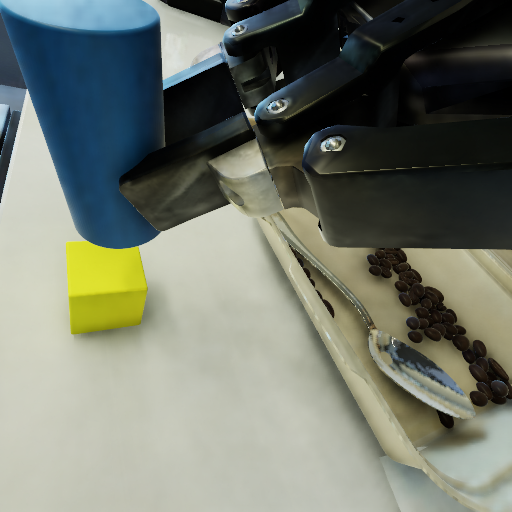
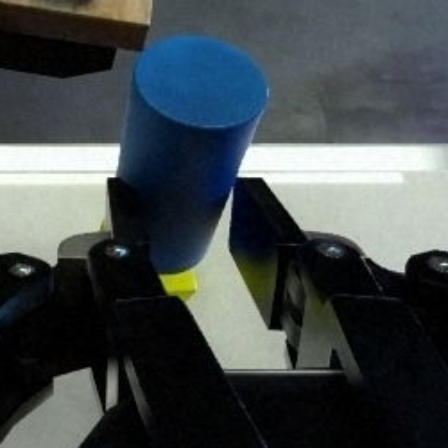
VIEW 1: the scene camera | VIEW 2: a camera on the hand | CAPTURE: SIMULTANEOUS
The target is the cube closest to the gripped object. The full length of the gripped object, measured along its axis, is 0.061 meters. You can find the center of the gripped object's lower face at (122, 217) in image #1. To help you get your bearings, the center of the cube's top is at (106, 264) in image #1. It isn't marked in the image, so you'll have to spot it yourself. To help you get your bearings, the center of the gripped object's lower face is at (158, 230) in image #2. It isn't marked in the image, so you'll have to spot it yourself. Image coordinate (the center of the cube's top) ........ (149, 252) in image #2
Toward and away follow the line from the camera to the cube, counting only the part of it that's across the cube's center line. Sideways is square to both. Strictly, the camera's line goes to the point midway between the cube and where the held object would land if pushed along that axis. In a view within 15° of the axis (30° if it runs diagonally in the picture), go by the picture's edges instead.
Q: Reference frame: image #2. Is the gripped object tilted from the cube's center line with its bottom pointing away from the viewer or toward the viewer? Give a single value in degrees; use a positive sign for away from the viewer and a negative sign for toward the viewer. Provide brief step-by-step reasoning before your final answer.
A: If it were straight, the gripped object would be seen about 26° from end-on
It's seen about 35° from end-on
Its upper end leans 35 - 26 = 9° away from the viewer, so its bottom points toward the viewer
=> -9
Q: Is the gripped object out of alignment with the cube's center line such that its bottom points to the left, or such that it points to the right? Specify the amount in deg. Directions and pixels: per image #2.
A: right, 6°
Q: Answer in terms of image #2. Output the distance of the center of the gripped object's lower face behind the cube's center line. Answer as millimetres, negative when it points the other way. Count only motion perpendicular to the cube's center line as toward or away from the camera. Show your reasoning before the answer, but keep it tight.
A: Image #2: bottom at (158, 230), cube at (149, 252)
Image #1: bottom at (122, 217), cube at (106, 264)
Let g be the gap along the axis, d the offset away from image #2's camera, and s the offset to the right in image #2
s ≈ -0.7 mm
In image #2 it looks 7.1 mm out along the axis: 0.41 g + 0.91 d = 7.1
In image #1 it looks 16.4 mm out along the axis: 0.65 g + 0.36 d + 0.67 s = 16.4
Solving: g = 28.8 mm, d = -5.2 mm
=> -5.2
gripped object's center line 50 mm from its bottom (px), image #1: (95, 59)
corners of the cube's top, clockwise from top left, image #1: (64, 240), (137, 238), (149, 288), (67, 296)
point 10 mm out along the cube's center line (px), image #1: (107, 247)
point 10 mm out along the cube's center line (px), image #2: (155, 241)
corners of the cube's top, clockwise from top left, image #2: (101, 216), (181, 211), (198, 290), (113, 297)
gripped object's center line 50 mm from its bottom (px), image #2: (194, 112)
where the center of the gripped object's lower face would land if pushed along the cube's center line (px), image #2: (140, 264)
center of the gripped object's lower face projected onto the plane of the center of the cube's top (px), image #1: (117, 270)
